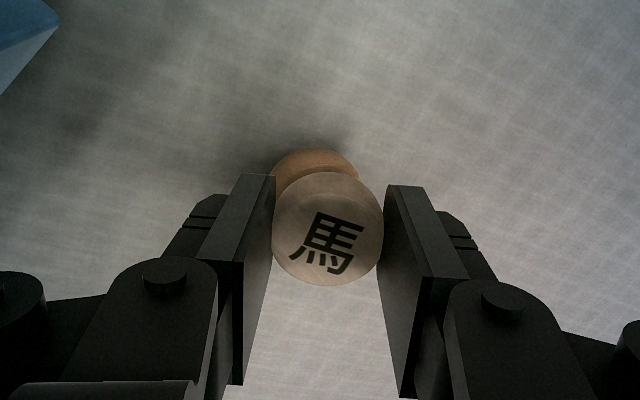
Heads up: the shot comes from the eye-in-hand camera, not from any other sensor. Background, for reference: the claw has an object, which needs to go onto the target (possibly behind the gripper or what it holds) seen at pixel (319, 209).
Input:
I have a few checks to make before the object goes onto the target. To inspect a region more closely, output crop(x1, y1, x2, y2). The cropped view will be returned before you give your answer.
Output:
crop(240, 100, 460, 320)
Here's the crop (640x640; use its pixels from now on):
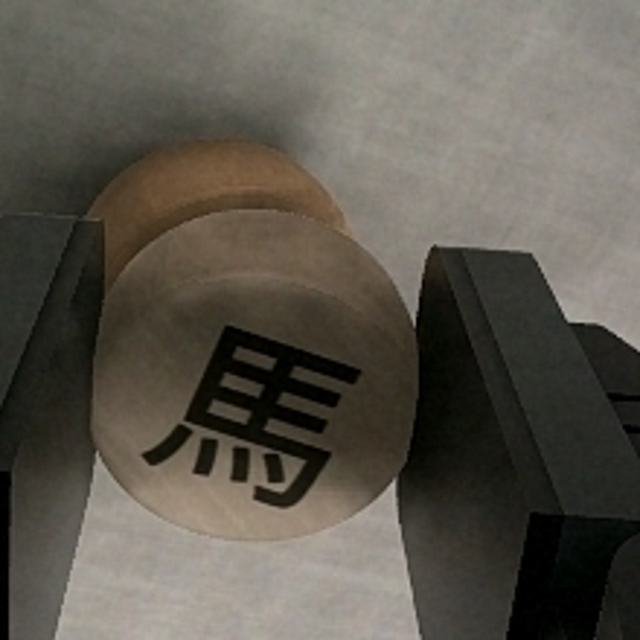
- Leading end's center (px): [255, 341]
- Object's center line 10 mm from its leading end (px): [252, 416]
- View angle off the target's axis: 36.4°
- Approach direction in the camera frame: [-0.22, -0.53, 0.82]
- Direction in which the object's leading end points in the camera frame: [0.03, -0.51, 0.86]
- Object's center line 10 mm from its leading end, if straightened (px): [287, 418]
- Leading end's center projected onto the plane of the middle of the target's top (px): [234, 291]
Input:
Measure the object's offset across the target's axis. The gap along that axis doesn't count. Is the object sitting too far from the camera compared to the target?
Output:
No
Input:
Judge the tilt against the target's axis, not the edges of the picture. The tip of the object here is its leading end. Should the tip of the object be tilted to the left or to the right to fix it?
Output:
The tip should be tilted to the left.
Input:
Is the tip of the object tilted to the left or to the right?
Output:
The tip is tilted to the right.
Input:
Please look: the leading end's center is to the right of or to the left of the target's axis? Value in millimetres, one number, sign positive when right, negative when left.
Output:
1.2
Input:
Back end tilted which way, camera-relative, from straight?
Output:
Toward the camera.
